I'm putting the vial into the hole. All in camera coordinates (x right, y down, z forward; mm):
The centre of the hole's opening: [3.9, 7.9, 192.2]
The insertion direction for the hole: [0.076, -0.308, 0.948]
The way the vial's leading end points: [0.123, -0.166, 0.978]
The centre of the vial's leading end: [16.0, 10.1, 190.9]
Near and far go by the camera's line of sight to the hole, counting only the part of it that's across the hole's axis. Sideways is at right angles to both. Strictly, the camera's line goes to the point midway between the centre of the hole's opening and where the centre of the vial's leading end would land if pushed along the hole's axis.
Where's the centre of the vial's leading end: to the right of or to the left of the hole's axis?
right
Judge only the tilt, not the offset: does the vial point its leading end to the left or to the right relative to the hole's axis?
right
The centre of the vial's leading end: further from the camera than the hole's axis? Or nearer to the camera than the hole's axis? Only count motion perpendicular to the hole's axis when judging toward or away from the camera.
further
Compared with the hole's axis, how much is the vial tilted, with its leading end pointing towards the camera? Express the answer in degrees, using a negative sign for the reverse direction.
-8
